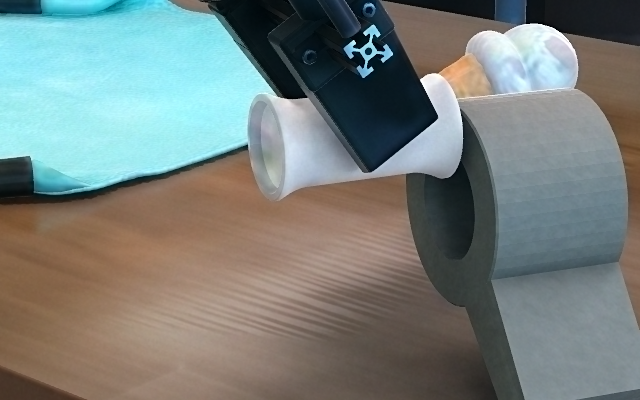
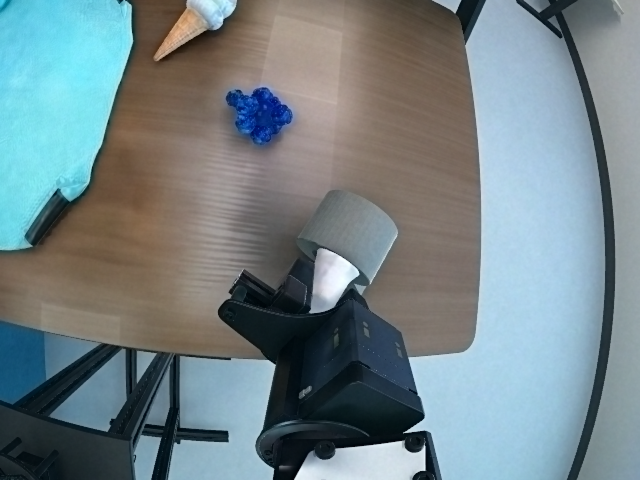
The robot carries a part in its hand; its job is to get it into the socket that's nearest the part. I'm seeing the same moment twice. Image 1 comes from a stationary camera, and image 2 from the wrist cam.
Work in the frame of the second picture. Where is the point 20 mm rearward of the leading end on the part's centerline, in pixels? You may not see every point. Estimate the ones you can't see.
x=321, y=289
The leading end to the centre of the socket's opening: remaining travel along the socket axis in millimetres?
1 mm
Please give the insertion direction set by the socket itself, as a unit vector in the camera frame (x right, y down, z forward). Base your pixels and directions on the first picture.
[0.93, -0.11, 0.36]
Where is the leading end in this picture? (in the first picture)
x=440, y=125
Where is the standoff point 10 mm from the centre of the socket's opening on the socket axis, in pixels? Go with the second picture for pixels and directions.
x=324, y=276
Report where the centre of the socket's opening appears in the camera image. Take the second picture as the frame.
x=332, y=263
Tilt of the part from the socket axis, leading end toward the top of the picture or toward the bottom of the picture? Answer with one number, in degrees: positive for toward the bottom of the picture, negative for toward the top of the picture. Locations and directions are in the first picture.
-1
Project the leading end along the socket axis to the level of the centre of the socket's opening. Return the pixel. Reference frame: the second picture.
x=340, y=259
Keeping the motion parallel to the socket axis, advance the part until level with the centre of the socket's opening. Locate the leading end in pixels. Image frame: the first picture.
x=445, y=125
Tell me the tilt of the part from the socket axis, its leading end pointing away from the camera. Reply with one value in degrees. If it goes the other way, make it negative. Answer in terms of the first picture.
-1
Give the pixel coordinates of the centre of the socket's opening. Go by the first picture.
x=448, y=204
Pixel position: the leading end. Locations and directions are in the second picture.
x=338, y=261
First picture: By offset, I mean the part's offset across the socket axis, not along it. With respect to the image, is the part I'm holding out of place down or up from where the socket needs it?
up
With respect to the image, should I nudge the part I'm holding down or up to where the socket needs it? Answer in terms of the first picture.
down
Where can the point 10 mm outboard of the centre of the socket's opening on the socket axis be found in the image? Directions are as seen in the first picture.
x=416, y=208
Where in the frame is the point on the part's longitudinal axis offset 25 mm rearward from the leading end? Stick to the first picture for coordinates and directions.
x=358, y=136
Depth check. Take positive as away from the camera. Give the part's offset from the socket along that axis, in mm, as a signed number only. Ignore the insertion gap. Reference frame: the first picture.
-4
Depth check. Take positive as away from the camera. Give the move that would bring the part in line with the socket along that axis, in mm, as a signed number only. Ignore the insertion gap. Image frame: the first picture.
+4
